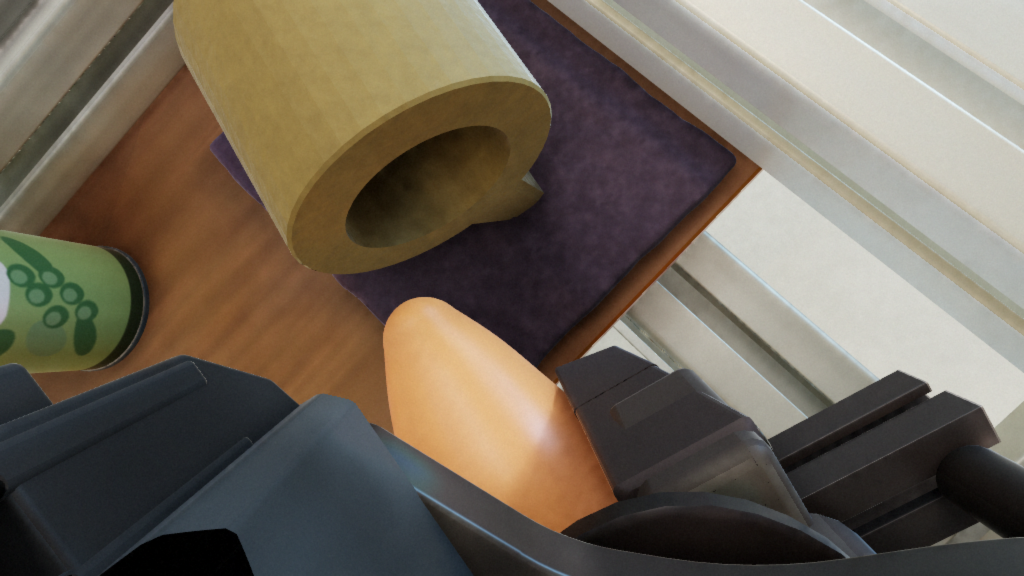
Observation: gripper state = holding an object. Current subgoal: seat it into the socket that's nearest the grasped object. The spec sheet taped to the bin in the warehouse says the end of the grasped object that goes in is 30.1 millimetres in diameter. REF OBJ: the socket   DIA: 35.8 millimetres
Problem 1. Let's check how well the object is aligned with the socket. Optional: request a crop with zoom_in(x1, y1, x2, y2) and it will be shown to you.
zoom_in(50, 0, 610, 560)
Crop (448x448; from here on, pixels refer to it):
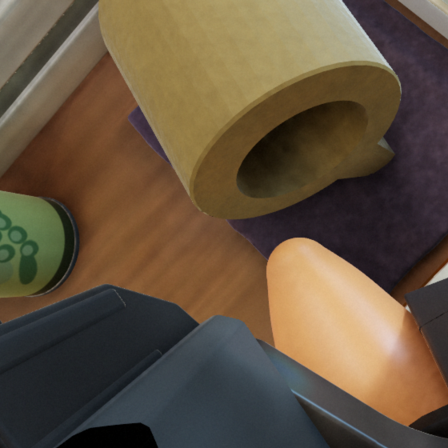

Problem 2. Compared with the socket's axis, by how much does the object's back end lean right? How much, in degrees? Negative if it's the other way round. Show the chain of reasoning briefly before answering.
Leading end at [283, 243]
30 mm back along its center line: [354, 358]
If it were straight, that would be at [352, 359]
The difference has a component of 1.9 px right
At about 4.76 px/mm, that's 1.9 / 4.76 = 0.4 mm
Its back end leans asin(0.4 / 30) = 1° that way, so its leading end points left
So: 1

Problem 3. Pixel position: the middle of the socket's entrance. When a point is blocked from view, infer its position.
[305, 154]

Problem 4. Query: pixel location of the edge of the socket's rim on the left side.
[240, 192]

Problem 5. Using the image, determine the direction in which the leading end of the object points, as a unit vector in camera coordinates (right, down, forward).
[-0.55, -0.82, 0.17]

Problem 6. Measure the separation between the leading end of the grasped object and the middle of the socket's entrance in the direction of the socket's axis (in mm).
16.4 mm

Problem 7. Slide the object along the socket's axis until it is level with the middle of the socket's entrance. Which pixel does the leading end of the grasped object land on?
[248, 185]
